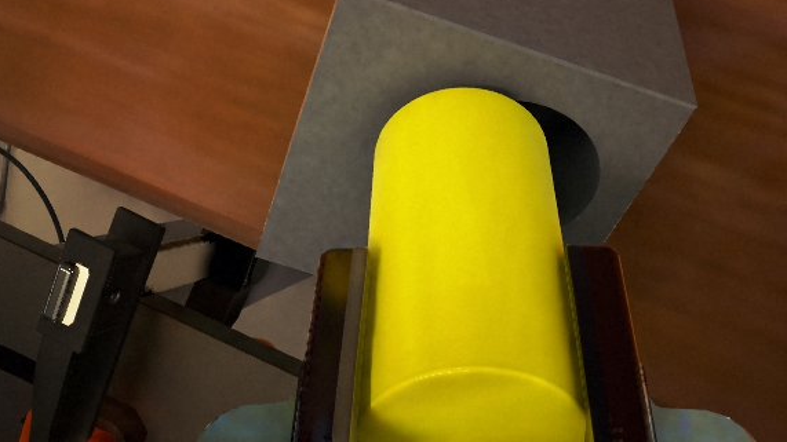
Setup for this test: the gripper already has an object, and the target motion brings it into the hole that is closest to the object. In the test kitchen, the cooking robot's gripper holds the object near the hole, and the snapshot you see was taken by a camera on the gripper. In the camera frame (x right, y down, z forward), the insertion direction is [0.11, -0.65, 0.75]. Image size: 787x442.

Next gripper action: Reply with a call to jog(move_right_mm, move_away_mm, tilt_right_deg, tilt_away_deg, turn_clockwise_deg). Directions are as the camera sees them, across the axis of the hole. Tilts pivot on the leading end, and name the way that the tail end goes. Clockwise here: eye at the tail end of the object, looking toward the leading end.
jog(8.4, 5.9, -5, 1, 0)
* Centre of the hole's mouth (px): (508, 174)
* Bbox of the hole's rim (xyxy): [419, 100, 600, 239]
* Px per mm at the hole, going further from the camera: 4.4
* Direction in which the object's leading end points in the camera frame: [0.03, -0.64, 0.77]
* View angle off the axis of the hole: 40°
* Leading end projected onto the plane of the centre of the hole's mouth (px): (461, 145)
